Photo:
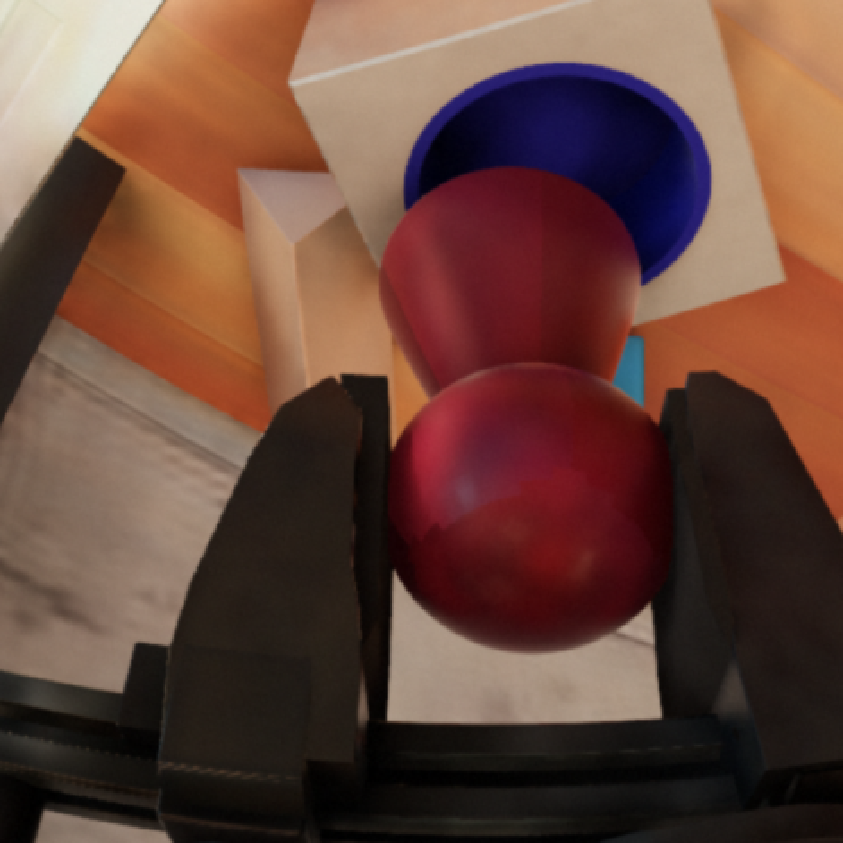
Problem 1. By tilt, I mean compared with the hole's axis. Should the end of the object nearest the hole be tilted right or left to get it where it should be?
right
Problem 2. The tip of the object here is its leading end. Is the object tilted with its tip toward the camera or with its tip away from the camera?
It's tilted 14° with its tip away from the camera.
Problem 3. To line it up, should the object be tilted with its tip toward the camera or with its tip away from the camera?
Tilt it 14° with its tip toward the camera.
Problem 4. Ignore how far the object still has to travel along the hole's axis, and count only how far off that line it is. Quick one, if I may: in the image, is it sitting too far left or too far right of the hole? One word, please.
left
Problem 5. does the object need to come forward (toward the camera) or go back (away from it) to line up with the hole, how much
forward, 12.2 mm
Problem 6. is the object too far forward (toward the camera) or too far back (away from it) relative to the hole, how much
too far back, 12.2 mm
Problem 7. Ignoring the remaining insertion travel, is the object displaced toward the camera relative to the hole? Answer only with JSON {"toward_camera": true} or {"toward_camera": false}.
{"toward_camera": false}
